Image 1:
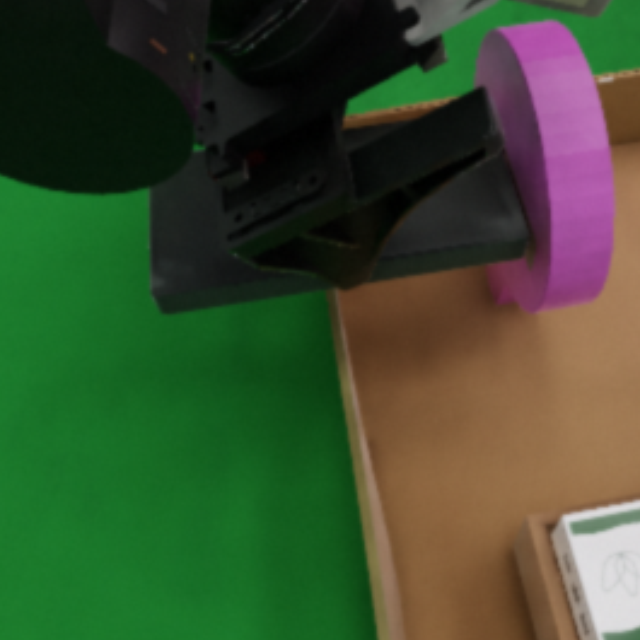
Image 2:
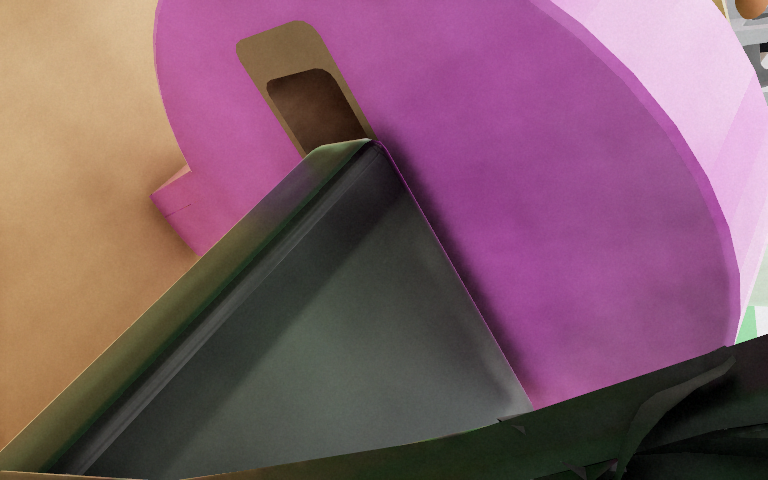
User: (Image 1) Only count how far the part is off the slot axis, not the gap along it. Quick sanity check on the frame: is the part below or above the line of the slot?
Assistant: Below
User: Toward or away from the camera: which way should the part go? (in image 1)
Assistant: Away from the camera
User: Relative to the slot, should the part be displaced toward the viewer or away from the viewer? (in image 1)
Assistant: Away from the viewer
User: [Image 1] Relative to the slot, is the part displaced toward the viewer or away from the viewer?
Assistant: Toward the viewer
